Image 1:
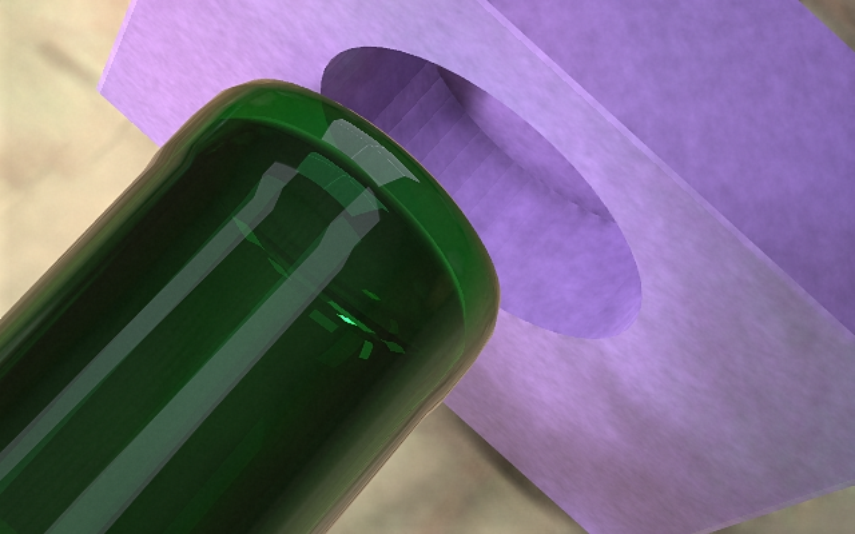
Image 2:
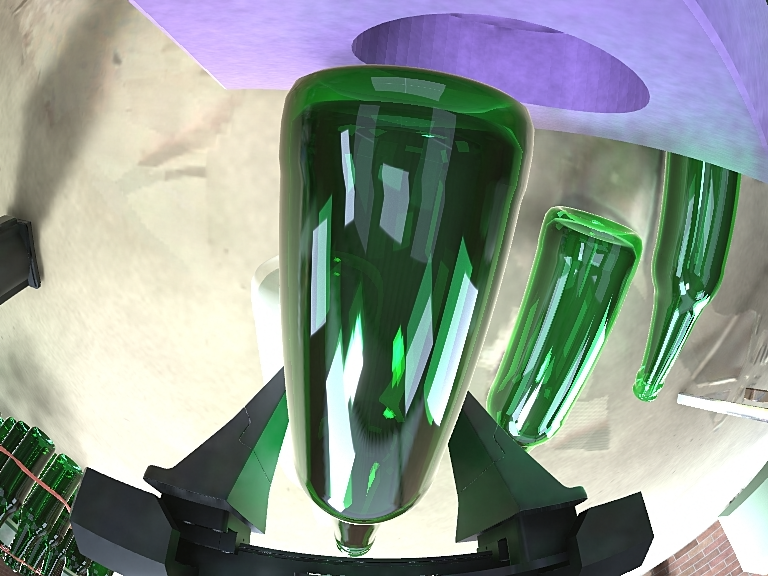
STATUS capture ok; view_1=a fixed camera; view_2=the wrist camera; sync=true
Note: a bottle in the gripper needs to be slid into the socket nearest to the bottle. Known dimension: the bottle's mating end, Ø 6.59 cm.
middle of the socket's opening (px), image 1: (476, 198)
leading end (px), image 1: (370, 199)
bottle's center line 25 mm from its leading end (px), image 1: (281, 298)
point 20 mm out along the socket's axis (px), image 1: (404, 280)
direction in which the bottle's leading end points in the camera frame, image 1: [0.61, -0.70, 0.37]
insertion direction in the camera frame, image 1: [0.61, -0.70, 0.38]
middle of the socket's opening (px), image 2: (500, 73)
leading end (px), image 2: (412, 88)
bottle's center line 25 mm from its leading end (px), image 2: (401, 177)
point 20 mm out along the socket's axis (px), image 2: (489, 153)
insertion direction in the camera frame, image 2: [0.11, -0.90, -0.42]
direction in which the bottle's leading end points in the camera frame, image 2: [0.11, -0.90, -0.43]
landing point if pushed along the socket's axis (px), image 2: (415, 70)
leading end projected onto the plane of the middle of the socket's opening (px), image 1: (388, 179)
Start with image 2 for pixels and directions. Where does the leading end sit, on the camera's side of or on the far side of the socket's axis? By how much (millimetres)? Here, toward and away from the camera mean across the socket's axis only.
11 mm to the far side
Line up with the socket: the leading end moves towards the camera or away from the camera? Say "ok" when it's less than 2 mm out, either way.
towards
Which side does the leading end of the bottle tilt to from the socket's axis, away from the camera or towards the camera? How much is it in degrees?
0 deg
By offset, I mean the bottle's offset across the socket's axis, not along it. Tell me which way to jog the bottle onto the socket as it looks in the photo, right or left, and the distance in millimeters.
Right, 21 millimeters
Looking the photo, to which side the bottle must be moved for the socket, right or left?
Right
